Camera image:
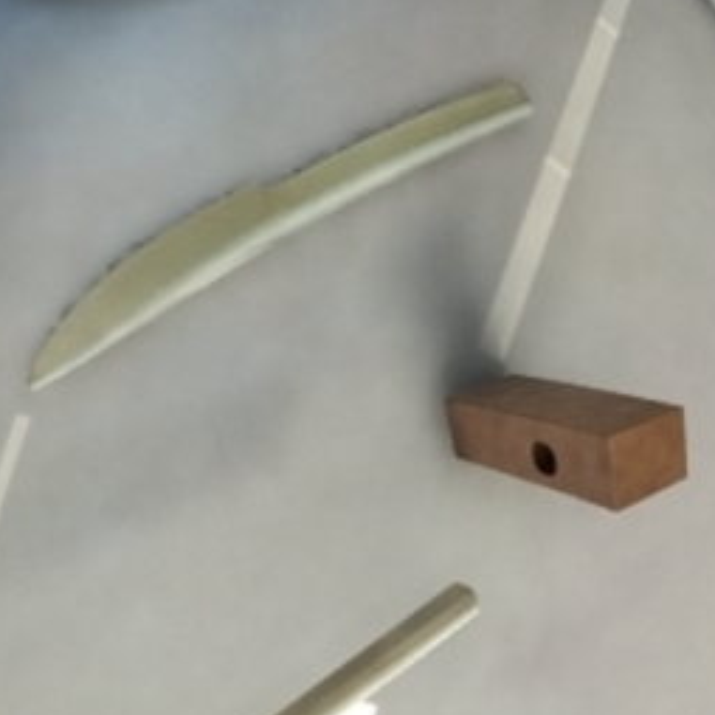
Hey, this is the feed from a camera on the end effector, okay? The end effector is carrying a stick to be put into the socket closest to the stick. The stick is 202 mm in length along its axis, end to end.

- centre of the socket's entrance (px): (544, 459)
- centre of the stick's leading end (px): (467, 595)
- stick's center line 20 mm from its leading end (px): (389, 655)
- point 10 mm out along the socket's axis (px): (508, 474)
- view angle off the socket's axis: 53.4°
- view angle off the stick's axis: 59.8°
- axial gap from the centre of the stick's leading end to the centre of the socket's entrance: 32 mm
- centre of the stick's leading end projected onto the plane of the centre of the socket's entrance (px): (589, 532)
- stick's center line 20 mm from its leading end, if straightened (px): (378, 642)
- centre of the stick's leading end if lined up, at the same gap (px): (419, 513)
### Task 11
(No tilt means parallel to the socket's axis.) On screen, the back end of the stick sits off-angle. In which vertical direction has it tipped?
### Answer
Down
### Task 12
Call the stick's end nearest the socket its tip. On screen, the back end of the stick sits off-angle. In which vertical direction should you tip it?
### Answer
Up
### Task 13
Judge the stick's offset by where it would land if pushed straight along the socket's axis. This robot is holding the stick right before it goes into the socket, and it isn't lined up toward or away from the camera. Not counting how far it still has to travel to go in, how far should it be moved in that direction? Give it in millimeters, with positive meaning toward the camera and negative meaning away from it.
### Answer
-3 mm
